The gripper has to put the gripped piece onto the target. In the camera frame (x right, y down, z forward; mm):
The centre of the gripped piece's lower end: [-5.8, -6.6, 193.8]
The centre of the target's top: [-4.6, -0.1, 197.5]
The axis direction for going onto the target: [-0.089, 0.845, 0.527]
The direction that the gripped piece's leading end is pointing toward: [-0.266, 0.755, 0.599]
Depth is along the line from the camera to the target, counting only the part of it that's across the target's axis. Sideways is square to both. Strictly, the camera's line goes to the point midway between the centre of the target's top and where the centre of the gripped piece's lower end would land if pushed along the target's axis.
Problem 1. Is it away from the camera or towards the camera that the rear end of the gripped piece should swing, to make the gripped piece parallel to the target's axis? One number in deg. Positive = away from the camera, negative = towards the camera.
6
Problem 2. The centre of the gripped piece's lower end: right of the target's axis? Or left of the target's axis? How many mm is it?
Left, 1.9 mm
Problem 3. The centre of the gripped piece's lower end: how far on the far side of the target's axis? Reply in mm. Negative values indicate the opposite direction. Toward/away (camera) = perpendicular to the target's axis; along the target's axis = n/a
0.2
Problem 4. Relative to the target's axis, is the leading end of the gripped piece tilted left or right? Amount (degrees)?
Left, 10°
